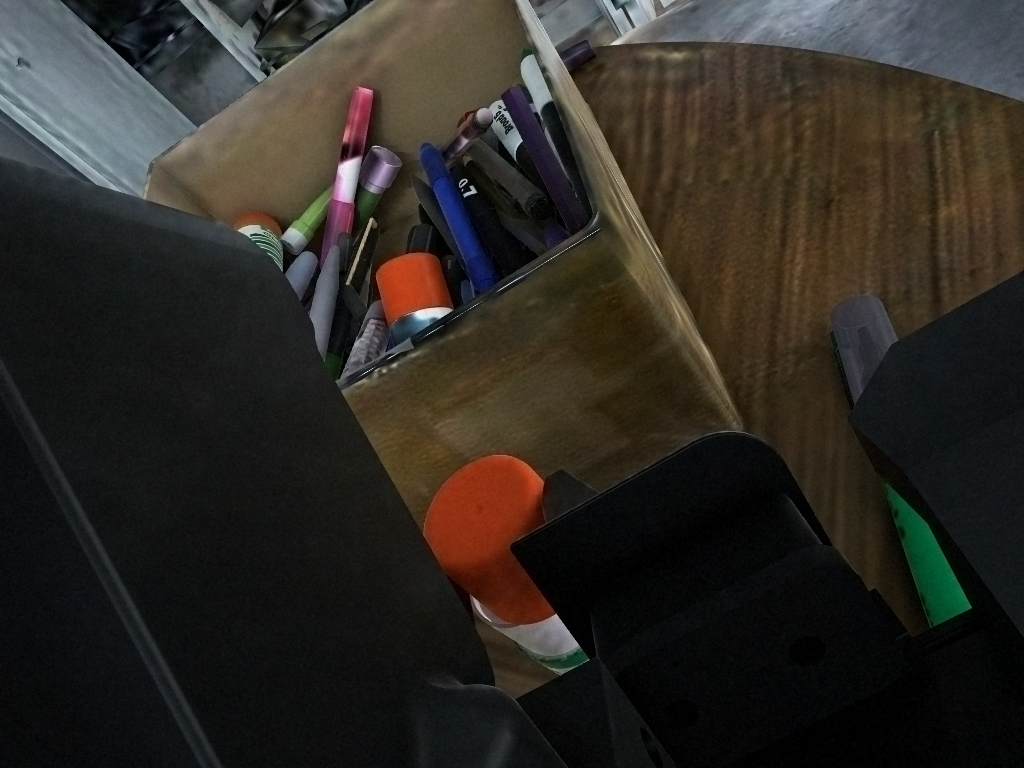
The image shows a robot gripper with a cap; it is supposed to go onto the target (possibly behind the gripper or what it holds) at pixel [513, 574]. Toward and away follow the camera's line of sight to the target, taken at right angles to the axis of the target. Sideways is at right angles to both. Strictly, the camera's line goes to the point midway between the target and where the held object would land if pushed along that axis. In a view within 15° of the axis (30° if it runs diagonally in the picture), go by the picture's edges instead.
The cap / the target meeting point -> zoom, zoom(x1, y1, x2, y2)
zoom(400, 440, 690, 730)
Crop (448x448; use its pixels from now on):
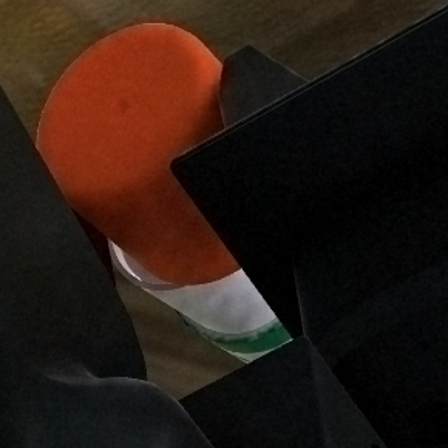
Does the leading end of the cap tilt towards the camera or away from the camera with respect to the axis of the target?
Towards
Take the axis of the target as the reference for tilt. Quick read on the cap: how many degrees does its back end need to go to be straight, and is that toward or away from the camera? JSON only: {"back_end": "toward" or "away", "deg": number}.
{"back_end": "toward", "deg": 3}
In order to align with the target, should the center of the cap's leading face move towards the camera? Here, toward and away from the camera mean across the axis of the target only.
No
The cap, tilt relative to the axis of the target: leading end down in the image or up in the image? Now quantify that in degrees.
Down, 4°
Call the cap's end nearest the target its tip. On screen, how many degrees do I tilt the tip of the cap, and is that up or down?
4°, up
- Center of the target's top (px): (175, 208)
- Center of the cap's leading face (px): (209, 193)
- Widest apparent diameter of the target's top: 169 px
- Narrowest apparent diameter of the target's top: 131 px
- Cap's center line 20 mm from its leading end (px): (132, 119)
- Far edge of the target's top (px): (124, 170)
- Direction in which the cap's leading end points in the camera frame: [0.49, 0.59, 0.64]
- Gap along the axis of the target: 3.2 mm
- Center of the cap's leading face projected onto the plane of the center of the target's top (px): (220, 201)
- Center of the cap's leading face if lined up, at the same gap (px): (163, 199)
